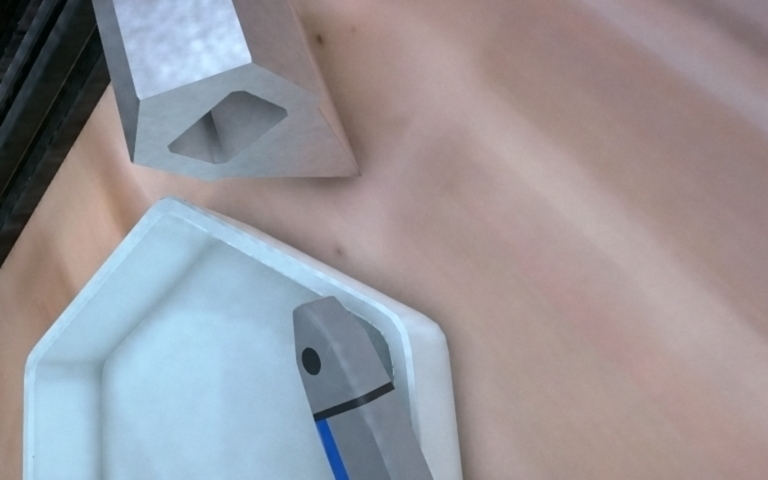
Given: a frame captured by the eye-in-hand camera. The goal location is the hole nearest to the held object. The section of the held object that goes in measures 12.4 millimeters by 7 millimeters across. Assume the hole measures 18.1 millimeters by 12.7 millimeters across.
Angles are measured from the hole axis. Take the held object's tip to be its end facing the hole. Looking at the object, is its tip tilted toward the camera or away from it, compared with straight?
toward
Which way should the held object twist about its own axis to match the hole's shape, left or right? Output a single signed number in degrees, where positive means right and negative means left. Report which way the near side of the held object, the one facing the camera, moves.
13.8
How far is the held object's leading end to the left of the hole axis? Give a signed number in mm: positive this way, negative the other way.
-4
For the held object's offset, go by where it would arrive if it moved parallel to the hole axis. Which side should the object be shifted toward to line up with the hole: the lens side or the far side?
the far side
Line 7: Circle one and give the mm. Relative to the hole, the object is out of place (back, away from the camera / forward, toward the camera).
Forward, toward the camera, 2 mm
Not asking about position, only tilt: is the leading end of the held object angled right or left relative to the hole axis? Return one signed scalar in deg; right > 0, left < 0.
-3.5
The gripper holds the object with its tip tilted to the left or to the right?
The tip is tilted to the left.
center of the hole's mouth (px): [228, 130]
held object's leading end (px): [312, 300]
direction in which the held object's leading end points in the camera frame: [-0.39, -0.90, 0.19]
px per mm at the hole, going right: 6.2
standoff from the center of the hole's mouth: 33 mm
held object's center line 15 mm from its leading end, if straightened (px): [345, 401]
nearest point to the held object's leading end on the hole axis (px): [285, 313]
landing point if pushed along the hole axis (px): [252, 117]
